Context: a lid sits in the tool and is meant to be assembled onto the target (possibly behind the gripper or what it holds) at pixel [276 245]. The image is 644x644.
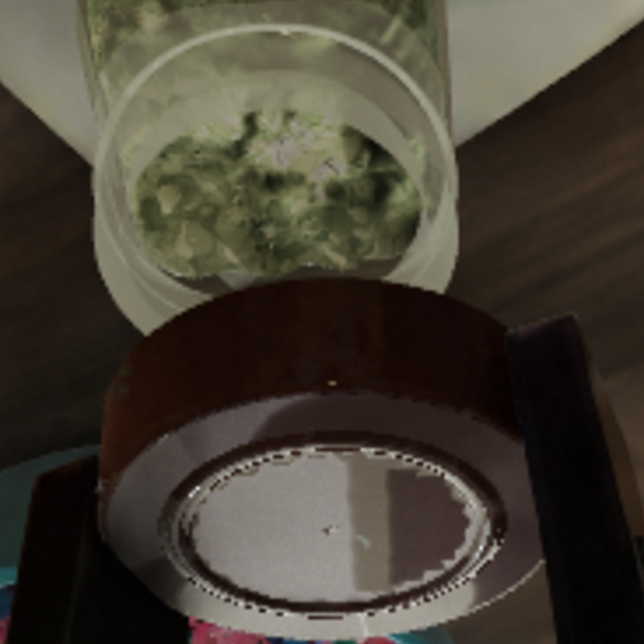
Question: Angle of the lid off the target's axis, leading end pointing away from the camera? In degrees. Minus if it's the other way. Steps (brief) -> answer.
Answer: If it were straight, the lid would be seen about 43° from end-on
It's seen about 53° from end-on
Its back end leans 53 - 43 = 10° farther from the camera, so its leading end points closer to the camera
Answer: -10
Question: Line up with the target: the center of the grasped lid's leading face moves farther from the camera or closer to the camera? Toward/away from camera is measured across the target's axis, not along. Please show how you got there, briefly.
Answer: Leading end at (329, 426), target at (276, 245)
Gap along the axis ≈ 14.2 mm
Pushed straight on, it lands at (325, 337)
Its miss has a component of 93.2 px farther from the camera
Scale that way ≈ 7.51 px/mm
Offset = 93.2 / 7.51 = 12.4 mm
Answer: closer
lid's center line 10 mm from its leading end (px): (332, 511)
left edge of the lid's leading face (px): (105, 430)
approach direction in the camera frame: [-0.03, -0.60, 0.80]
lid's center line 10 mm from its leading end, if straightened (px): (332, 498)
